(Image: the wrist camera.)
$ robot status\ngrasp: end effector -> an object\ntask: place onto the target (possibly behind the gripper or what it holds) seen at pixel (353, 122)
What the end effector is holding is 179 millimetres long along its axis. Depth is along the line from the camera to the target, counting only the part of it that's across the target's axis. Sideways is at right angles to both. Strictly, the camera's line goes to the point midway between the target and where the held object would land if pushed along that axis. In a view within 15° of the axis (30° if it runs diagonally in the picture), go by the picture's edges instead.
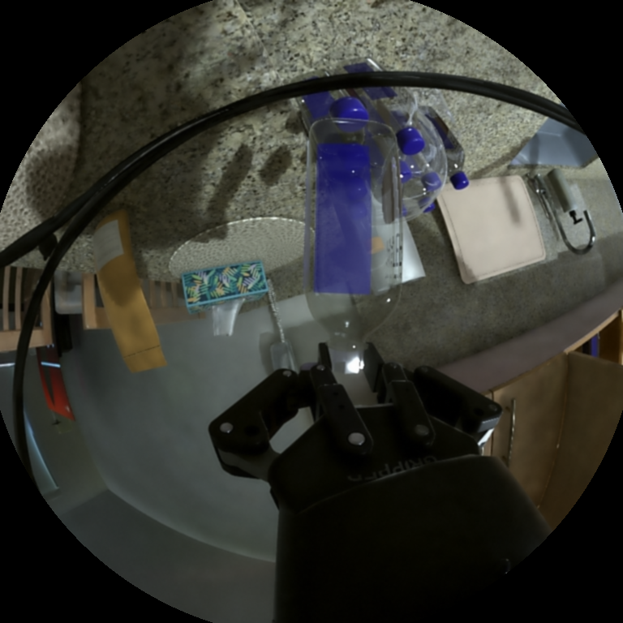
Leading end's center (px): [350, 137]
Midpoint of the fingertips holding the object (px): [344, 353]
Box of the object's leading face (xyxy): [314, 116, 391, 156]
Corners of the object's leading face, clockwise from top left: [314, 116], [391, 122], [376, 156], [317, 152]
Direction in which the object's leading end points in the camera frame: [0.03, -0.99, -0.15]
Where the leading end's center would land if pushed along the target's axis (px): [341, 123]
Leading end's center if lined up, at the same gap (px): [362, 136]
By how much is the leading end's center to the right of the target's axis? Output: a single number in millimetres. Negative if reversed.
-9.3
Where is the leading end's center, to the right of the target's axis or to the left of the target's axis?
Left
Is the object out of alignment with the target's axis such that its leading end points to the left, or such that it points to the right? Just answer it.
Right
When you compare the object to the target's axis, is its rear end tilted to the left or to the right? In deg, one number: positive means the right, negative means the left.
-20
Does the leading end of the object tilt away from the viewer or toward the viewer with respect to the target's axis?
Toward
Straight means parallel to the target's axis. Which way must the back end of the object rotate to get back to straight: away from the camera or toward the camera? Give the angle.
Toward the camera, 3°
